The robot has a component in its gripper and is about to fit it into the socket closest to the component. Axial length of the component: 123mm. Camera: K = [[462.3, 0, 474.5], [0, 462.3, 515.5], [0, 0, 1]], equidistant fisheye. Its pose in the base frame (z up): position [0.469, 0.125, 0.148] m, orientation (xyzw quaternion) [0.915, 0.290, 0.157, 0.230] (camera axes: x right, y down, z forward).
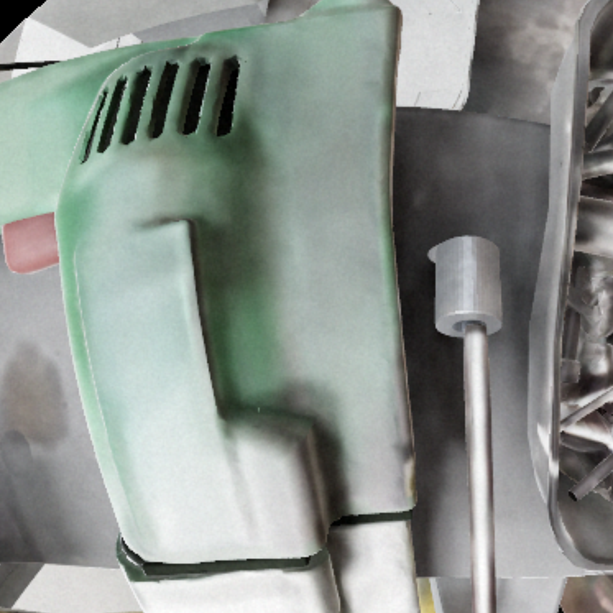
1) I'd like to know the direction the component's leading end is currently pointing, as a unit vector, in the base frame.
[-0.54, 0.75, -0.39]

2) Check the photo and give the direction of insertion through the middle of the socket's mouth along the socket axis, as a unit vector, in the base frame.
[-0.48, 0.72, -0.50]

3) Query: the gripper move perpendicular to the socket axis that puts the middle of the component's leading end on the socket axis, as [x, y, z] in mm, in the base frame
[-0.4, -1.5, -1.8]

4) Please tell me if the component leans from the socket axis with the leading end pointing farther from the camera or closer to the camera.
closer

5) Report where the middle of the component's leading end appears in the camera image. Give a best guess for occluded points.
x=475, y=325

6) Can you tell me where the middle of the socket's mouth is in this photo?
x=468, y=326

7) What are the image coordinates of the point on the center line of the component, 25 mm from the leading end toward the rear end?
x=478, y=434

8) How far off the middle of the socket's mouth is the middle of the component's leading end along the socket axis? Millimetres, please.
0.6 mm

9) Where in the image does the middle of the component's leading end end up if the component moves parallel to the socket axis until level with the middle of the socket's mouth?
x=475, y=322

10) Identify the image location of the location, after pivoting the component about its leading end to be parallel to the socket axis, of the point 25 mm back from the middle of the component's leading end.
x=478, y=433

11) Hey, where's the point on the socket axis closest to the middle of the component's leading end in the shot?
x=468, y=328
